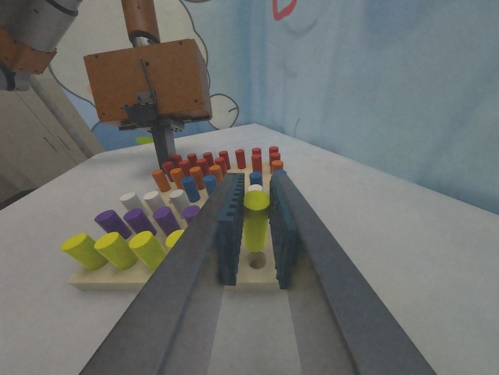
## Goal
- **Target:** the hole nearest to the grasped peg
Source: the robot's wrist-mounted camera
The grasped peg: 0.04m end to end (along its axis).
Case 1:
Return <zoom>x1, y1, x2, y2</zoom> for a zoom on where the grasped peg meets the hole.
<zoom>210, 170, 320, 280</zoom>
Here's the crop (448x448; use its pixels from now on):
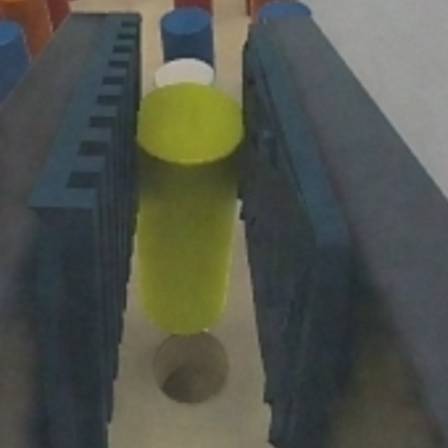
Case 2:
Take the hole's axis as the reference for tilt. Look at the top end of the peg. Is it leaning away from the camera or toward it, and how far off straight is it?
Toward the camera, 6 degrees
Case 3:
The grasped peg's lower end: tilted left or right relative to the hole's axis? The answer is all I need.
Left
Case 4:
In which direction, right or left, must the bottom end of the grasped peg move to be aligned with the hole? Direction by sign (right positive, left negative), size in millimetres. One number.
0
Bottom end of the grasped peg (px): (183, 293)
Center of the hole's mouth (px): (190, 364)
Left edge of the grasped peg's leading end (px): (139, 297)
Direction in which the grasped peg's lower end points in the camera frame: [0.01, 0.77, 0.64]
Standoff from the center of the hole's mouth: 21 mm
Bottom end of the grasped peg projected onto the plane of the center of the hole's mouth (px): (192, 363)
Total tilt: 8 degrees
